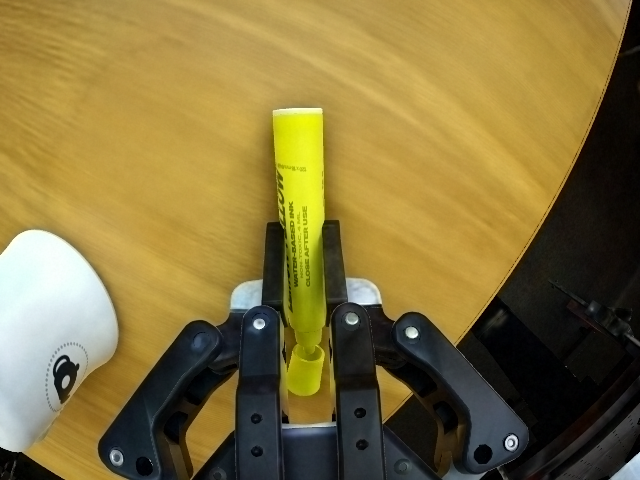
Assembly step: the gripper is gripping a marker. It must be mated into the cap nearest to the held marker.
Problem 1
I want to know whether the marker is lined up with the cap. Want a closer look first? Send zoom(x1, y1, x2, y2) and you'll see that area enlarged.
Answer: zoom(280, 300, 380, 400)
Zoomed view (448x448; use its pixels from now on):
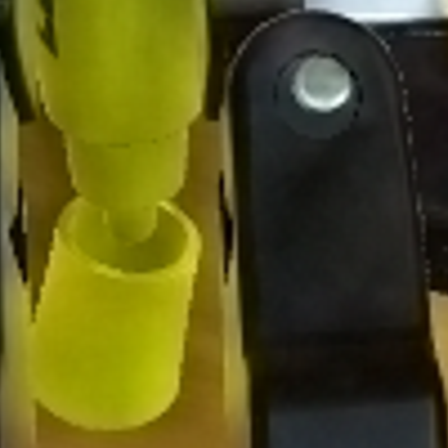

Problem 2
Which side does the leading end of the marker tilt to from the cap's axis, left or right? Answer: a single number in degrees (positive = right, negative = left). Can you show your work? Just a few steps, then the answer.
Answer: Leading end at (132, 241)
20 mm back along its center line: (123, 92)
If it were straight, that would be at (162, 93)
The difference has a component of 38.8 px left
At about 9.85 px/mm, that's 38.8 / 9.85 = 3.9 mm
Its rear end leans asin(3.9 / 20) = 11° that way, so its leading end points right
Answer: 11

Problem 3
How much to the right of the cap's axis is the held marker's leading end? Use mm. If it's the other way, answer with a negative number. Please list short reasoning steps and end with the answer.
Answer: Leading end at (132, 241), cap at (129, 233)
Gap along the axis ≈ 0.4 mm
Pushed straight in, it lands at (132, 243)
Its miss has a component of 4.9 px right
Scale that way ≈ 9.14 px/mm
Offset = 4.9 / 9.14 = 0.5 mm
Answer: 0.5

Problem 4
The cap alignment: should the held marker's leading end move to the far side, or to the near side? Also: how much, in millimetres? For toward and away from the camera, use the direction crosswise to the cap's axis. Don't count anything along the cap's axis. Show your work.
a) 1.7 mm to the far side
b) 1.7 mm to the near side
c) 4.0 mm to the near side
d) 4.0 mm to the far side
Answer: Leading end at (132, 241), cap at (129, 233)
Gap along the axis ≈ 0.4 mm
Pushed straight in, it lands at (132, 243)
Its miss has a component of 9.6 px to the near side
Scale that way ≈ 5.69 px/mm
Offset = 9.6 / 5.69 = 1.7 mm
Answer: a
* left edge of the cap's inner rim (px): (70, 221)
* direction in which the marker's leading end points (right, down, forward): [0.03, 0.94, 0.35]
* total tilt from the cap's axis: 12°
